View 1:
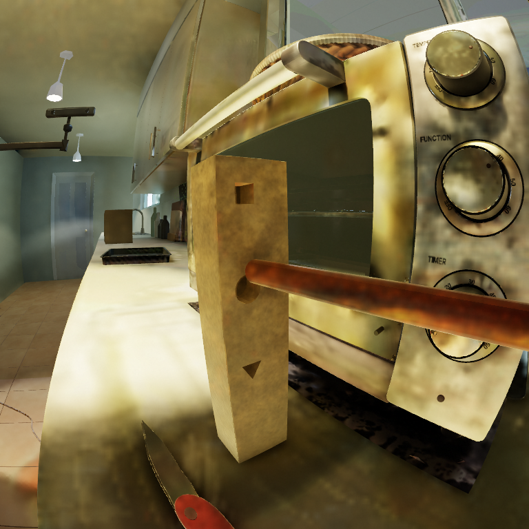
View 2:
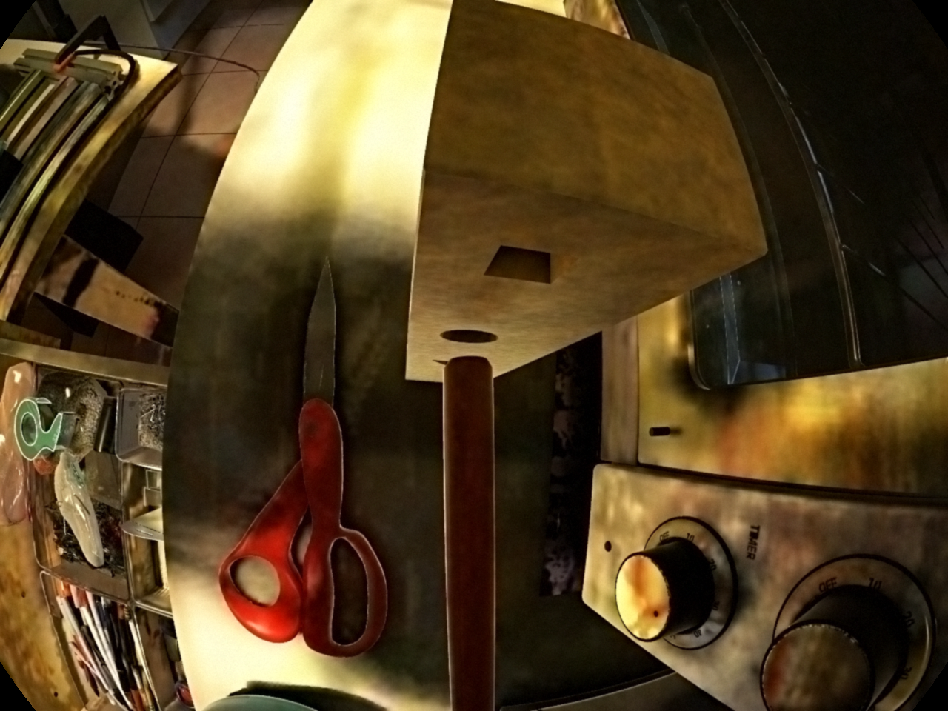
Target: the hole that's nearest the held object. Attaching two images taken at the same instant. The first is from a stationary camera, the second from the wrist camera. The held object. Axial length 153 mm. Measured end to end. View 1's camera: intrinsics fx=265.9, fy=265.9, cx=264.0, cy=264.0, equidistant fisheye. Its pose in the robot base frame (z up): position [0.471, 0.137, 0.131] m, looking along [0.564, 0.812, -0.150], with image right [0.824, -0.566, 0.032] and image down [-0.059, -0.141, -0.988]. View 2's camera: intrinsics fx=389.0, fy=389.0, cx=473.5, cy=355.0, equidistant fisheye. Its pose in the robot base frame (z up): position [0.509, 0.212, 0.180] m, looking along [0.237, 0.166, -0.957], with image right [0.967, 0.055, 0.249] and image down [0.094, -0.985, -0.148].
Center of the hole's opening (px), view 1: (248, 289)
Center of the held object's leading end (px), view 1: (252, 270)
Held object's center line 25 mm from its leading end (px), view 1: (298, 279)
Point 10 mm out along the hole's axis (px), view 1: (261, 294)
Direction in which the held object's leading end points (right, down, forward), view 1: [-0.61, -0.10, 0.78]
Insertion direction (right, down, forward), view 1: [-0.57, -0.14, 0.81]
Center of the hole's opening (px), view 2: (469, 336)
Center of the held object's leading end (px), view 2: (468, 359)
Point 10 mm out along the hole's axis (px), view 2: (466, 385)
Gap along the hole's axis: 6 mm
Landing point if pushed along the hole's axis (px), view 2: (470, 326)
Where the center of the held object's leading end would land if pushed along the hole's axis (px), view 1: (244, 267)
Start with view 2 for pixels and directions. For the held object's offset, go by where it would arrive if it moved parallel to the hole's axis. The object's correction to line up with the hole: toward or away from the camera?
Away
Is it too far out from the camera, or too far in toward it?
Too far in toward the camera, 9 mm.
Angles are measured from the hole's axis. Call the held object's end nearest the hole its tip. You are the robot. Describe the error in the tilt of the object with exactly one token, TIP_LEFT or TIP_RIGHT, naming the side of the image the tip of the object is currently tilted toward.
TIP_LEFT
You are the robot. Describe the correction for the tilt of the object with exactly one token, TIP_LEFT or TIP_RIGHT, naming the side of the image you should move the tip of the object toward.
TIP_RIGHT
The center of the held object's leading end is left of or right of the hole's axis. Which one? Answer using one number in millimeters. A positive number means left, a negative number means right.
0
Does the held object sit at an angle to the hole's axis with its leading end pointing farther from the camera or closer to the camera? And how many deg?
1° farther
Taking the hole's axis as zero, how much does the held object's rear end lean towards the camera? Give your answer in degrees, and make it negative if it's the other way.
1
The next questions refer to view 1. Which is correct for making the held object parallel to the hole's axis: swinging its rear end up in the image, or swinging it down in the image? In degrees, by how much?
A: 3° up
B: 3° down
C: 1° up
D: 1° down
B
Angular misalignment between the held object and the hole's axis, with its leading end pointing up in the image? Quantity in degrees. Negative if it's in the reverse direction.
-3
